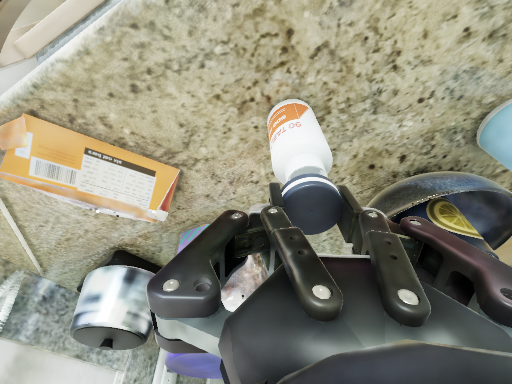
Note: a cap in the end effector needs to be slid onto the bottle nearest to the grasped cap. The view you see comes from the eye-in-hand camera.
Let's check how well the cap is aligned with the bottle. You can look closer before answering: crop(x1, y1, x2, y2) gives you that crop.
crop(240, 110, 360, 230)
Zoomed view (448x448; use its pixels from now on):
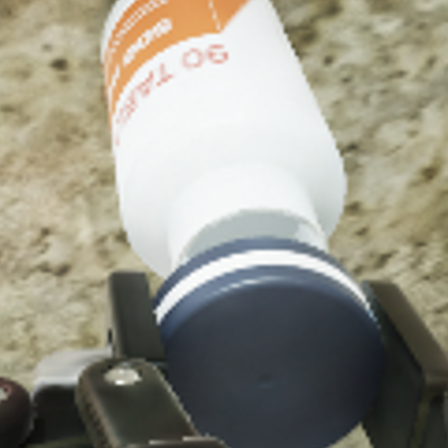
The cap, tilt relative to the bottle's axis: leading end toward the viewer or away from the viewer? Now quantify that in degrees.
Away, 10°
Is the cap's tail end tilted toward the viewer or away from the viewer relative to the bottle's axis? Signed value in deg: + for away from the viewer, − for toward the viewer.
-10
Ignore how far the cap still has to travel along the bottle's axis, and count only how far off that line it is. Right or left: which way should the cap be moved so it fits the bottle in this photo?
right
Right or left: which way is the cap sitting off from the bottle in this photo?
left
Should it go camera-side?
No.
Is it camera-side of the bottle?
Yes.
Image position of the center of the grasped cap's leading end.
(253, 332)
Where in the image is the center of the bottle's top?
(251, 268)
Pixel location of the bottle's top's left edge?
(177, 288)
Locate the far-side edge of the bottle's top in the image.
(264, 321)
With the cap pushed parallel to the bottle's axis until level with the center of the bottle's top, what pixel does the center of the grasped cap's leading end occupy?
(228, 235)
